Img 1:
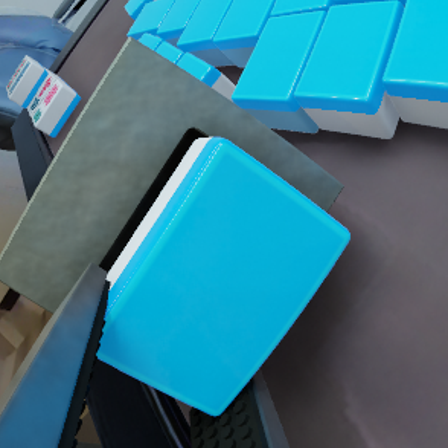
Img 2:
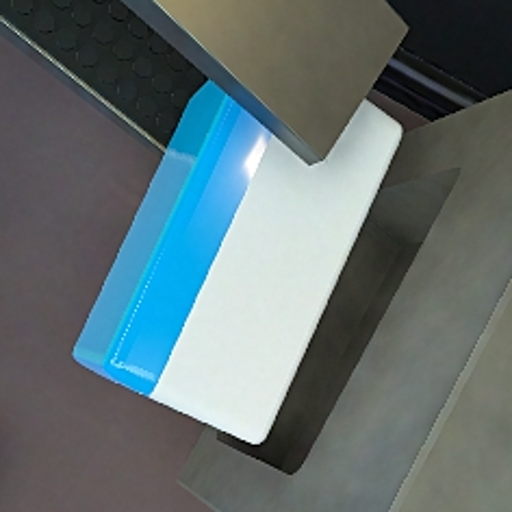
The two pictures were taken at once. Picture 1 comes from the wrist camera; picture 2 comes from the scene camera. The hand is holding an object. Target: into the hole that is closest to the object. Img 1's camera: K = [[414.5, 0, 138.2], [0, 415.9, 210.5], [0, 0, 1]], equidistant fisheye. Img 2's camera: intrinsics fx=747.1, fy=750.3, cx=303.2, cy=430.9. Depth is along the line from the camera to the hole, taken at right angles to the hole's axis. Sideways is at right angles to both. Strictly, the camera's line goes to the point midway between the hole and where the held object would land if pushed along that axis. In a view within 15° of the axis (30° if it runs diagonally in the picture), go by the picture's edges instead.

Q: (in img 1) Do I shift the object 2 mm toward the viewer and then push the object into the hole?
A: No. Tilt the object's rear end 5° to the left and 2° away from the viewer, pivoting on its leading end. Then make that move, and guide it straight in.
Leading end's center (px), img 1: (201, 261)
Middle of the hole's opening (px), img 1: (195, 246)
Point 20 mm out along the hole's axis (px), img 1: (203, 273)
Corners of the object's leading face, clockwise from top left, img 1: (197, 134), (310, 214), (200, 369), (86, 305)
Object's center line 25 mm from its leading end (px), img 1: (223, 296)
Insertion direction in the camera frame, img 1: [0.03, -0.22, 0.97]
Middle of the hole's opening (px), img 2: (324, 317)
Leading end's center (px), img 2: (289, 289)
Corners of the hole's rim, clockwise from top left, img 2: (346, 200), (465, 164), (295, 477), (213, 438)
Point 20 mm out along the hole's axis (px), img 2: (227, 249)
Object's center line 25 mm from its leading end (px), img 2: (152, 211)
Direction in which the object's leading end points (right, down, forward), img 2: [0.82, 0.39, 0.42]
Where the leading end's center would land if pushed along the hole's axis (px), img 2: (323, 313)
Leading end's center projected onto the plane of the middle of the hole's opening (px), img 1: (198, 251)
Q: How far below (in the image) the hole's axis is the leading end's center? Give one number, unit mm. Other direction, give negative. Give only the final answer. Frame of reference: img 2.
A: 0
